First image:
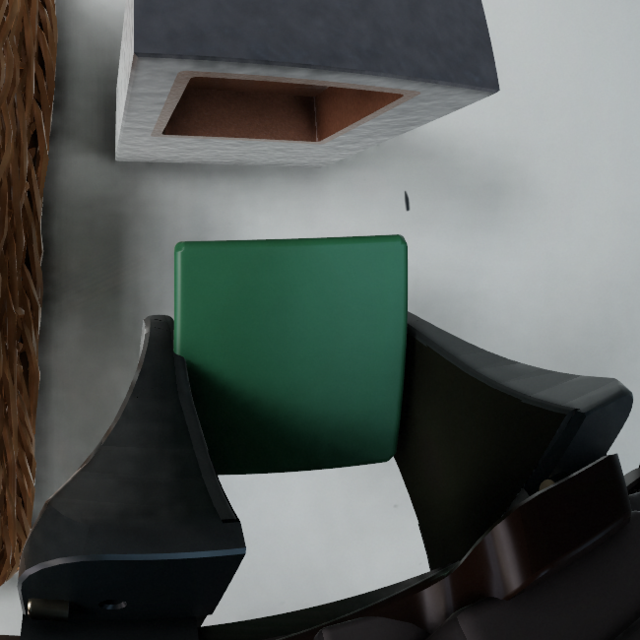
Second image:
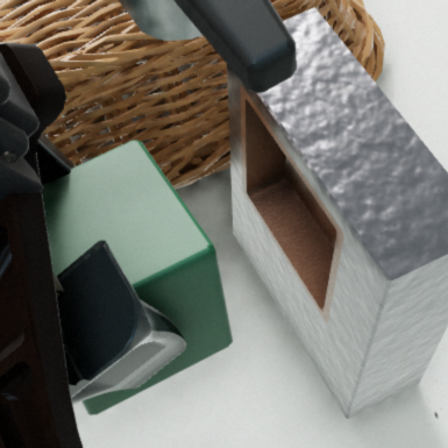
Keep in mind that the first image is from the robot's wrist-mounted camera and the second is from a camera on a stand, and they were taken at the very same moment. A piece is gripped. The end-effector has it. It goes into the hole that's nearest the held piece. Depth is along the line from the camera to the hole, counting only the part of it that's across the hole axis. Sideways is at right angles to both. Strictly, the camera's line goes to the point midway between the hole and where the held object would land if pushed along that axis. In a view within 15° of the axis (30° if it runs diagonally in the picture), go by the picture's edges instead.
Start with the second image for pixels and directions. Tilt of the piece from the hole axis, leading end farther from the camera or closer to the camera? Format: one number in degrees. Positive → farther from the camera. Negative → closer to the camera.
1
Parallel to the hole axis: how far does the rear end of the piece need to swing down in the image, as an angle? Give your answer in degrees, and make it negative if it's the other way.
-1
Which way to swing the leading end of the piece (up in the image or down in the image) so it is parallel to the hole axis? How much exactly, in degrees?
down, 1°
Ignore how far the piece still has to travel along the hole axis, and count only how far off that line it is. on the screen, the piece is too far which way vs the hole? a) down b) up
b
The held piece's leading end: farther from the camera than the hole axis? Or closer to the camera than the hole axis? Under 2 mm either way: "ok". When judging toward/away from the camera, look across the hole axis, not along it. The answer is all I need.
closer
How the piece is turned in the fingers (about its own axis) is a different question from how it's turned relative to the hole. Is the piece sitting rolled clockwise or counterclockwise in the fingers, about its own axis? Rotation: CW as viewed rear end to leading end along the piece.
counterclockwise
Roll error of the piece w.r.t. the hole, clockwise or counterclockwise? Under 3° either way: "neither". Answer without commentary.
counterclockwise
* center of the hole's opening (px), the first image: (270, 116)
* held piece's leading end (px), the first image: (274, 241)
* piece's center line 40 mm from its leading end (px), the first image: (271, 400)
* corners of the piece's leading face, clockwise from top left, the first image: (173, 241), (409, 233), (338, 240), (175, 244)
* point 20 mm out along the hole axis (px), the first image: (272, 191)
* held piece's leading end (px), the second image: (187, 242)
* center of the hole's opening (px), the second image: (285, 209)
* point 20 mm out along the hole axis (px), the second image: (227, 236)
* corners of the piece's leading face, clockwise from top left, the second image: (138, 134), (217, 247), (235, 345), (165, 237)
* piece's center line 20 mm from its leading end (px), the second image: (128, 271)
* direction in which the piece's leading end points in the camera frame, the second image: [0.89, -0.44, 0.13]
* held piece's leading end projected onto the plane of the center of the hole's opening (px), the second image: (284, 197)
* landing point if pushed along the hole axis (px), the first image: (272, 110)
